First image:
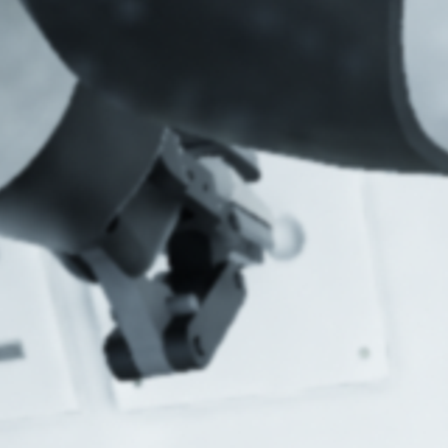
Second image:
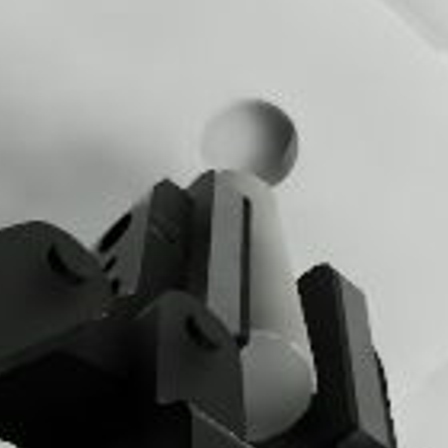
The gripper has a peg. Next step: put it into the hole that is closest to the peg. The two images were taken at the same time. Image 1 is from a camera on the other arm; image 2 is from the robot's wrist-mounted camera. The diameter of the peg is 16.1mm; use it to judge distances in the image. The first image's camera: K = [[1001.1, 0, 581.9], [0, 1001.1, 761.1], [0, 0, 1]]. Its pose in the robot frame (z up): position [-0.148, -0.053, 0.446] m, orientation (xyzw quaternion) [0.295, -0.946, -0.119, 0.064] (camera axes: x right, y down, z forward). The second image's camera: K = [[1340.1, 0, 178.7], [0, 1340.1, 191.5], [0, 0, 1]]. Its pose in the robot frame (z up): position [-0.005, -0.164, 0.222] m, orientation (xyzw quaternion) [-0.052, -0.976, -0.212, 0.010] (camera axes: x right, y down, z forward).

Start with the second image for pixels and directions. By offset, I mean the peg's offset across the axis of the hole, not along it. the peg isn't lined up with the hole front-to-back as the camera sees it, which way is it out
back, away from the camera
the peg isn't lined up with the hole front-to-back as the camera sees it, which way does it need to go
forward, toward the camera
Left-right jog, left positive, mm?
-5.1 mm
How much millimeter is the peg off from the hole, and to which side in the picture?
5.1 mm to the left
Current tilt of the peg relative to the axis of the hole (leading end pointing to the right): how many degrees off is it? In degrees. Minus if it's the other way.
1
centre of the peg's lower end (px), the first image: (253, 223)
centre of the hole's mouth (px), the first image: (281, 236)
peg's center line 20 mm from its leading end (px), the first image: (237, 208)
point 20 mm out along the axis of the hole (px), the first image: (268, 222)
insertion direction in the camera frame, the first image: [-0.05, -0.26, 0.96]
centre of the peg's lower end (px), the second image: (228, 215)
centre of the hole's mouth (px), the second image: (246, 147)
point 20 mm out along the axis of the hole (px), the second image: (258, 197)
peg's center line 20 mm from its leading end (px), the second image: (236, 276)
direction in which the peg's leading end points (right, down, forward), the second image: [-0.03, -0.42, 0.91]
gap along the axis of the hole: 18.3 mm
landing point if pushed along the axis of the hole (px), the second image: (220, 169)
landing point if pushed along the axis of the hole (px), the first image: (266, 235)
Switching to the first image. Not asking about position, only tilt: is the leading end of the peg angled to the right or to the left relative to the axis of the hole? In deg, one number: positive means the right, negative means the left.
1
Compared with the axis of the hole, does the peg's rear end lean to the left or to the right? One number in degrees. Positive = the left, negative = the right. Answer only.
1
